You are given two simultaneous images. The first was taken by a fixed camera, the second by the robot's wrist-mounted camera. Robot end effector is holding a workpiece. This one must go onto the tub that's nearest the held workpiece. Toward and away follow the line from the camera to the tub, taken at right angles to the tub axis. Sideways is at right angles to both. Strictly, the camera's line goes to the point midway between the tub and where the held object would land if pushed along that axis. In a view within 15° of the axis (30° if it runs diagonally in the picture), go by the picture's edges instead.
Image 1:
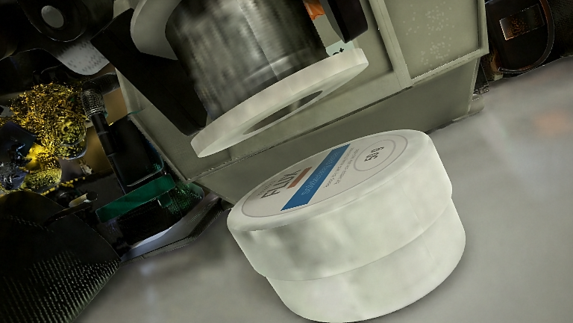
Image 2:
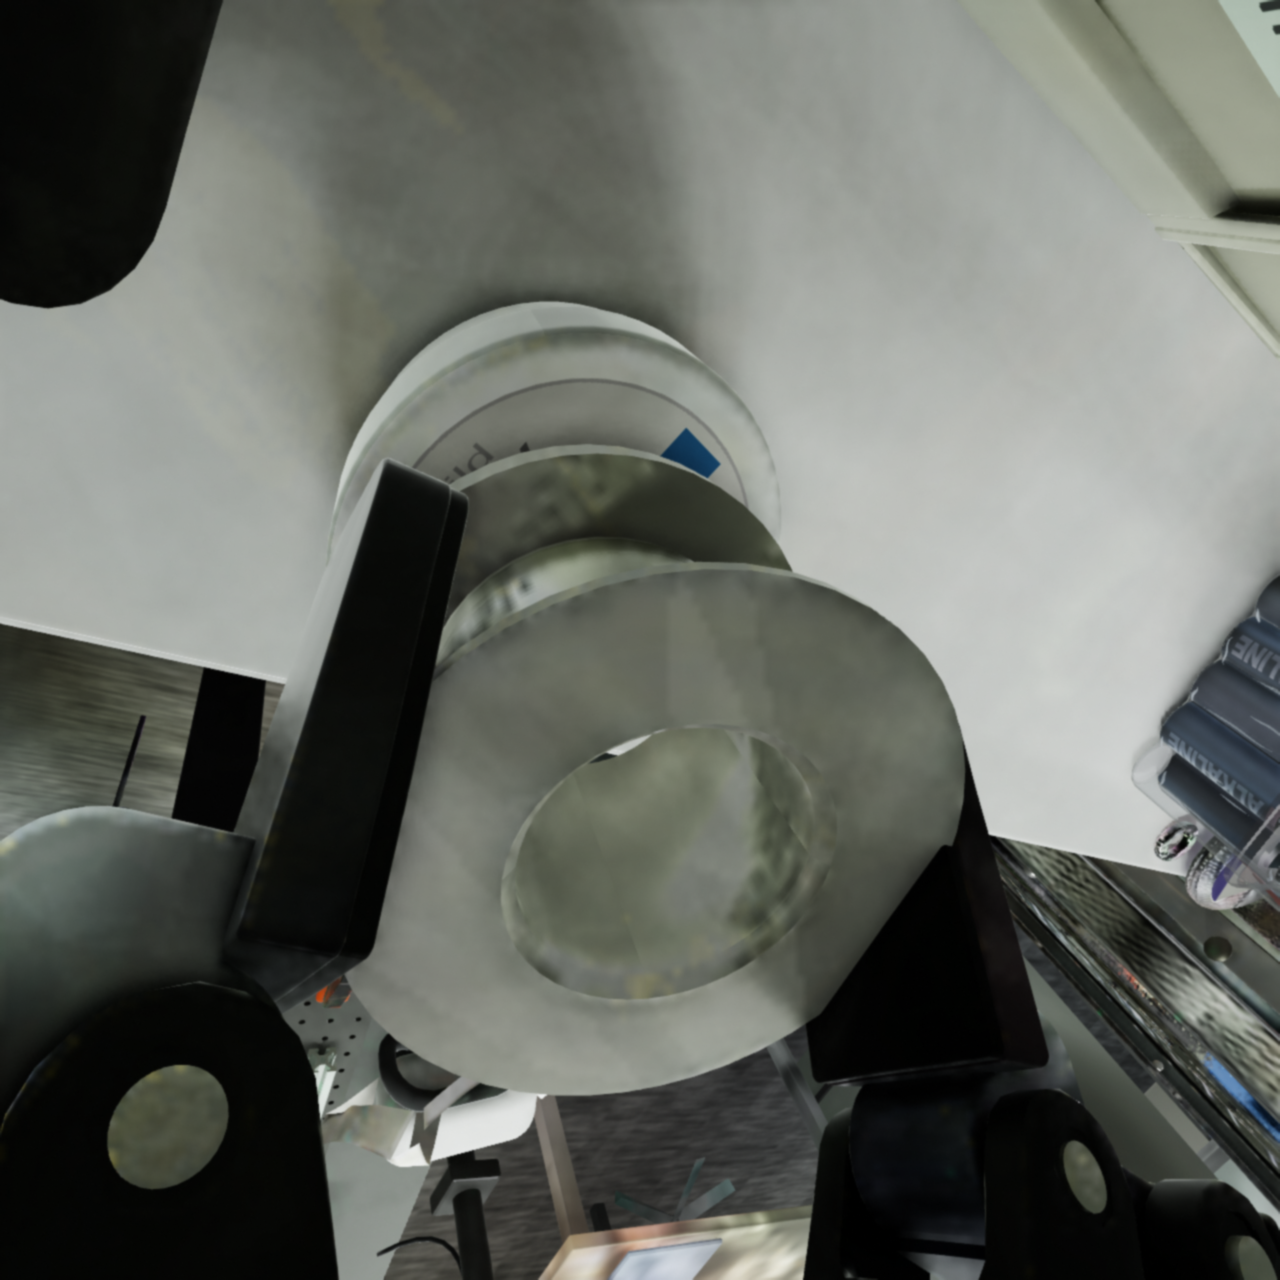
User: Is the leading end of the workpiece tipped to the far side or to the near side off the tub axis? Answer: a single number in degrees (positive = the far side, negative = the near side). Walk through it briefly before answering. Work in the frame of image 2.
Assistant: Leading end at (584, 671)
30 mm back along its center line: (664, 826)
If it were straight, that would be at (676, 851)
The difference has a component of 25.9 px to the near side
At about 7.73 px/mm, that's 25.9 / 7.73 = 3.4 mm
Its tail end leans asin(3.4 / 30) = 7° that way, so its leading end points to the far side
=> 7

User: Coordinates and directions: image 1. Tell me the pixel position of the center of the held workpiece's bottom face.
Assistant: (282, 113)

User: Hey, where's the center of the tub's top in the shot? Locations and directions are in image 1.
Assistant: (319, 169)

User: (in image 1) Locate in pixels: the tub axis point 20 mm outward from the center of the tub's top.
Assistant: (293, 110)

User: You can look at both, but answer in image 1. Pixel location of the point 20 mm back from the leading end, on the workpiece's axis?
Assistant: (249, 51)

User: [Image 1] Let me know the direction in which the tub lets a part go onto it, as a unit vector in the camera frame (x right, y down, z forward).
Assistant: [0.41, 0.90, 0.15]

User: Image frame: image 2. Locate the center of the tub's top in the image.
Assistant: (575, 577)

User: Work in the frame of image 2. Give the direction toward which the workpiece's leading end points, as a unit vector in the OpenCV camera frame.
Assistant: [-0.29, -0.41, 0.87]

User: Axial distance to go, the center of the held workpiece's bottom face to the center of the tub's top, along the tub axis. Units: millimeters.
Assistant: 20.5 mm

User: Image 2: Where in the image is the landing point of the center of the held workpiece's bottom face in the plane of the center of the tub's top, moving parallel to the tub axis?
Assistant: (545, 593)

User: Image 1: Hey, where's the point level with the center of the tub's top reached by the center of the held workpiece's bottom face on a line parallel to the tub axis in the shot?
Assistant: (310, 176)

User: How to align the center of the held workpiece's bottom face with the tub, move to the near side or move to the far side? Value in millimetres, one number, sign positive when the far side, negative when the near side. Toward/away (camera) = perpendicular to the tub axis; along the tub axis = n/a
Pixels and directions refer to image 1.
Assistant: 3.3

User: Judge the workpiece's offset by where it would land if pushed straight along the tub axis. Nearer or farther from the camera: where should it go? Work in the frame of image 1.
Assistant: farther
